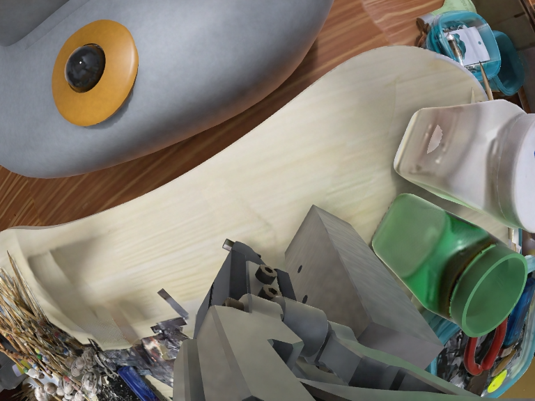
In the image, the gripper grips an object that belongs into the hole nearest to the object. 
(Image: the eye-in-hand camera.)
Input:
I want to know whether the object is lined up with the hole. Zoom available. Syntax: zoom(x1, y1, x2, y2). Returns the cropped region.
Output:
zoom(200, 200, 350, 350)
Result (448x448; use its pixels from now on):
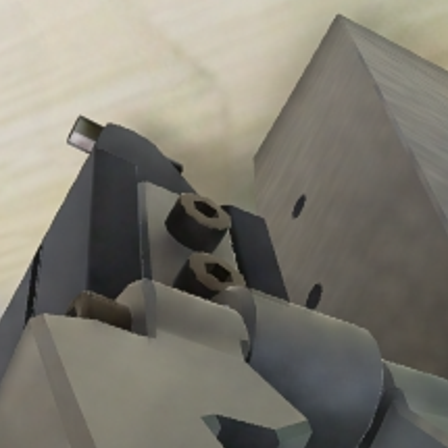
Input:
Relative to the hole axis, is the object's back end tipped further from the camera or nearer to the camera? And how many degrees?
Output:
nearer, 4°
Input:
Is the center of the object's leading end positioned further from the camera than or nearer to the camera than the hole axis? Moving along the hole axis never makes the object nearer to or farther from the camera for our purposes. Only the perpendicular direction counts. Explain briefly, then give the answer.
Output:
Leading end at (176, 178), hole at (313, 298)
Gap along the axis ≈ 28.0 mm
Pushed straight in, it lands at (343, 256)
Its miss has a component of 9.0 px nearer to the camera
Scale that way ≈ 2.25 px/mm
Offset = 9.0 / 2.25 = 4.0 mm
Answer: nearer
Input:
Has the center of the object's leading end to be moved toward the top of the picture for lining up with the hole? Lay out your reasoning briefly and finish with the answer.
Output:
Leading end at (176, 178), hole at (313, 298)
Gap along the axis ≈ 28.0 mm
Pushed straight in, it lands at (343, 256)
Its miss has a component of 50.6 px toward the top of the picture
Scale that way ≈ 6.51 px/mm
Offset = 50.6 / 6.51 = 7.8 mm
Answer: no
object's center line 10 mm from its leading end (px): (113, 148)
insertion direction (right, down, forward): [0.89, 0.45, 0.07]
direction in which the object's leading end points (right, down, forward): [0.88, 0.46, 0.14]
